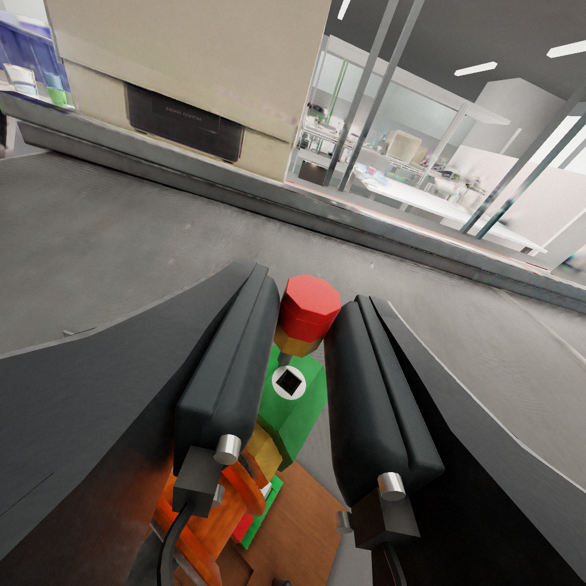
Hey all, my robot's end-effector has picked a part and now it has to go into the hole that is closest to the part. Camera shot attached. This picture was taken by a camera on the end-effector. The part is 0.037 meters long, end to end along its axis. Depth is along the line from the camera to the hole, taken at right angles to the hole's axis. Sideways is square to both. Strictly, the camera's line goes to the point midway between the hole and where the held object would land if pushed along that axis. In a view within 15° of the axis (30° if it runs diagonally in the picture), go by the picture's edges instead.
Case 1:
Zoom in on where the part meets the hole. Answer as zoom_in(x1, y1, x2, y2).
zoom_in(240, 290, 370, 420)
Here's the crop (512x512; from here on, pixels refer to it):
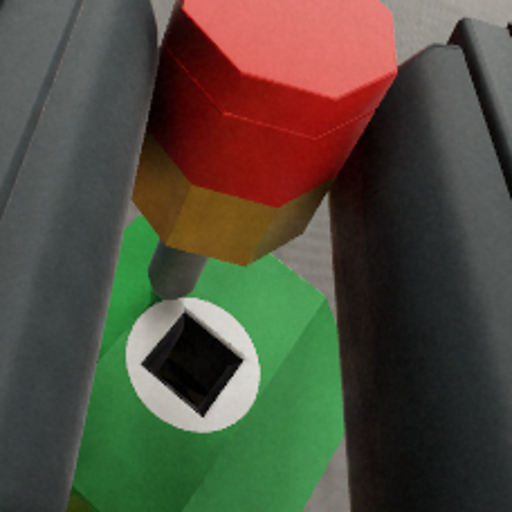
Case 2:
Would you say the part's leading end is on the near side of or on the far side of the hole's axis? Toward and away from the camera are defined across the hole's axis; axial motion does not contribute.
far side
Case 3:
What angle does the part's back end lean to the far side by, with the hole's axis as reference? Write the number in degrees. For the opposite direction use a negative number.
-1
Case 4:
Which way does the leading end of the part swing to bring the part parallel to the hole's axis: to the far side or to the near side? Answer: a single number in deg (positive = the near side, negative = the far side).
1
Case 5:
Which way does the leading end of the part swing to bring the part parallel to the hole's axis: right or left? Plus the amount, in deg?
left, 1°
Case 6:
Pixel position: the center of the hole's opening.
(194, 361)
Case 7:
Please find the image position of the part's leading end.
(167, 285)
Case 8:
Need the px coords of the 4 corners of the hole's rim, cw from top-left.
(186, 314), (241, 359), (202, 411), (145, 362)
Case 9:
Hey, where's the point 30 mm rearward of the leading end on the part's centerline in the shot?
(262, 75)
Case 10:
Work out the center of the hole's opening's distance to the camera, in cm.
8.9 cm
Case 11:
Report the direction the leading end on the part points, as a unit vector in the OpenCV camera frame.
[-0.27, 0.73, 0.63]
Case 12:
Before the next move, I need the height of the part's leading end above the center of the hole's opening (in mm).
1 mm
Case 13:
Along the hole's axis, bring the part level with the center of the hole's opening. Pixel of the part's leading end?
(166, 288)
